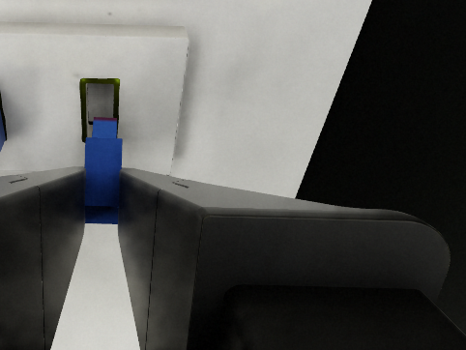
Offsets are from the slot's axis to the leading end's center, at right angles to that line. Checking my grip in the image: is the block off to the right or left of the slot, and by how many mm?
Right, 1.9 mm

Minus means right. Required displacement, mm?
1.9 mm

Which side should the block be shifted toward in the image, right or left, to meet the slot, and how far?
Left, 1.9 mm

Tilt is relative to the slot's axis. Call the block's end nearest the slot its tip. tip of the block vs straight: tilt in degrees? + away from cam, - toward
-15°

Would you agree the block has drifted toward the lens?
No
